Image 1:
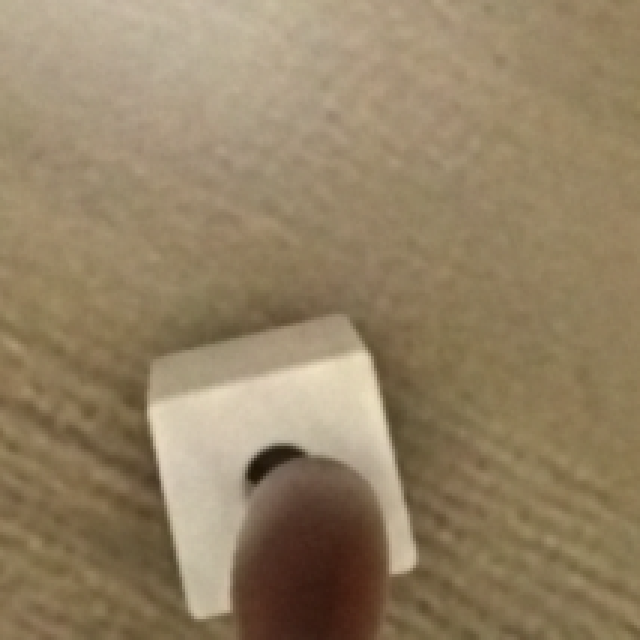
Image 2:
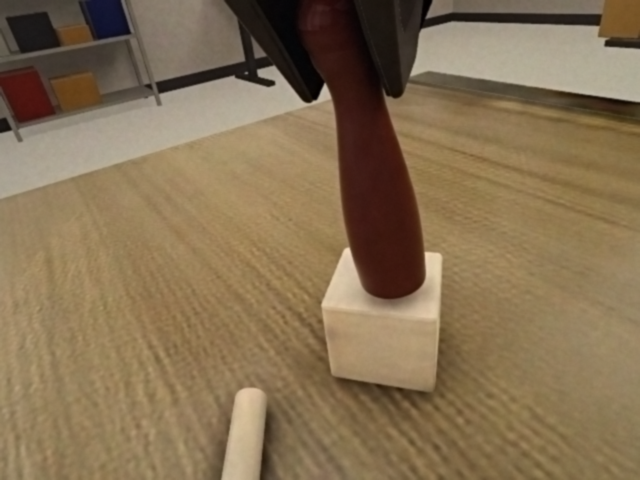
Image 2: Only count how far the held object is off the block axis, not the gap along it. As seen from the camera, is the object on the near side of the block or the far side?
near
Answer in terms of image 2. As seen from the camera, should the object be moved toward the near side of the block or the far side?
far
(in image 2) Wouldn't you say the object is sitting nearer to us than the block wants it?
Yes
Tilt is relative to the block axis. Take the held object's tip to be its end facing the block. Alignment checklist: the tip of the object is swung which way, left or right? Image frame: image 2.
right
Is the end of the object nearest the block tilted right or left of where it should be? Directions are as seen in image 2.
right
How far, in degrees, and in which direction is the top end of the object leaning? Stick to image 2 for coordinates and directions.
6° to the left
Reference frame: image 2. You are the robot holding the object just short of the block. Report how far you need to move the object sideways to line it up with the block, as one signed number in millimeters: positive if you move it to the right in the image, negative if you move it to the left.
-2.2 mm
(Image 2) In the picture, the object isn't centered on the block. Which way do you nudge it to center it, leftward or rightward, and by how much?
Leftward, 2.2 mm
